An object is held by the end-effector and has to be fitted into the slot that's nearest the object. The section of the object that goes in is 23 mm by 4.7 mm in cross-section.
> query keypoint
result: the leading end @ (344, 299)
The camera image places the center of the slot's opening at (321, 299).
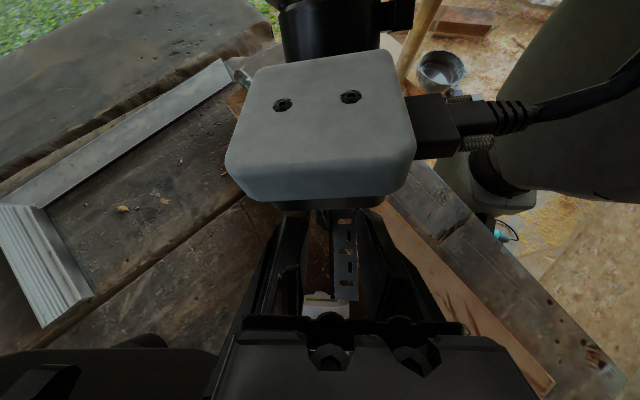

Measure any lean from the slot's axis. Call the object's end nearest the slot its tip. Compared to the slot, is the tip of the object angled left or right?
Right.
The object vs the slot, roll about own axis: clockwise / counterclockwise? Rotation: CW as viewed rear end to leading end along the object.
clockwise
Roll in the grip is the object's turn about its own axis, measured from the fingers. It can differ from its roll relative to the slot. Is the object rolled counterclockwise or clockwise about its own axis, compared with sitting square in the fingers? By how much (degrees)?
clockwise, 5°
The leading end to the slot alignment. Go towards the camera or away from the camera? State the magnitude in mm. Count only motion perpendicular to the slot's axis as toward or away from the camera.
Unclear from this view: probably between 1.0 mm away and 16.0 mm away. I'd look again from closer, or from another side.
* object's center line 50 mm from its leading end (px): (342, 236)
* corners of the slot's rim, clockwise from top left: (305, 298), (337, 299), (338, 301), (305, 300)
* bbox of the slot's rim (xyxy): [305, 298, 338, 301]
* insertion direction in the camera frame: [-0.05, 0.97, -0.23]
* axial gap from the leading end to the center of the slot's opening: 2.7 mm
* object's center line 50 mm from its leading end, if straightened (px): (345, 237)
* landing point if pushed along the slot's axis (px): (344, 303)
